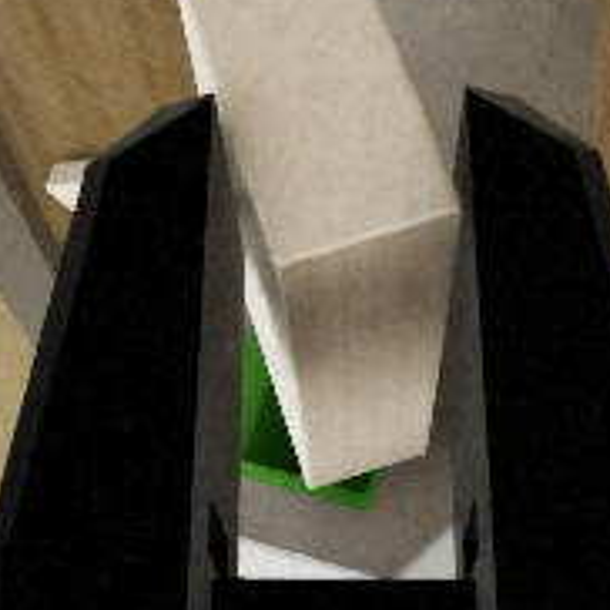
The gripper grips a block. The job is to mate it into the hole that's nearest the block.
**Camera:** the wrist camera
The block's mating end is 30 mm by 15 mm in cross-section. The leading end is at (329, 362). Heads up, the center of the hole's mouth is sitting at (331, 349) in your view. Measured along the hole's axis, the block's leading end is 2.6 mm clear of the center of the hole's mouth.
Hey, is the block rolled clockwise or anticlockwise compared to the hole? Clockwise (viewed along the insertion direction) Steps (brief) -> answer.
Across its leading end, its midline runs from (271, 380) to (387, 344)
Matched to the hole, that would run from (272, 346) to (388, 378)
So it's rolled about 35° anticlockwise
Final answer: anticlockwise
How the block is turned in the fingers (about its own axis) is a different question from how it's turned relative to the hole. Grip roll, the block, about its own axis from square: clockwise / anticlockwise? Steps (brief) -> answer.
Across its leading end, its midline runs from (271, 380) to (387, 344)
Square in the fingers, that would run from (269, 362) to (390, 361)
So it's rolled about 18° anticlockwise
Final answer: anticlockwise
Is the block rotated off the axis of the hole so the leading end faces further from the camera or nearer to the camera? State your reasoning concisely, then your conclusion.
Leading end at (329, 362)
50 mm back along its center line: (314, 145)
If it were straight, that would be at (279, 131)
The difference has a component of 21.1 px nearer to the camera
At about 9.57 px/mm, that's 21.1 / 9.57 = 2.2 mm
Its back end leans asin(2.2 / 50) = 3° that way, so its leading end points further from the camera
Final answer: further
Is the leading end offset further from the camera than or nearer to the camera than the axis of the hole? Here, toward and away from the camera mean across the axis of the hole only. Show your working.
Leading end at (329, 362), hole at (331, 349)
Gap along the axis ≈ 2.6 mm
Pushed straight in, it lands at (331, 370)
Its miss has a component of 20.5 px nearer to the camera
Scale that way ≈ 7.22 px/mm
Offset = 20.5 / 7.22 = 2.8 mm
Final answer: nearer
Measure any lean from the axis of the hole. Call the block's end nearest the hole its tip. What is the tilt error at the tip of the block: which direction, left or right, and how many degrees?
Left, 3°
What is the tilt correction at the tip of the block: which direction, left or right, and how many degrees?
Right, 3°
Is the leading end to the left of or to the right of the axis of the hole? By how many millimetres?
left, 0.6 mm
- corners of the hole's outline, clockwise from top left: (301, 219), (442, 250), (366, 494), (215, 453)
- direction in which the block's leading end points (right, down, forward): [0.08, 0.38, 0.92]
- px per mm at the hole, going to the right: 7.9
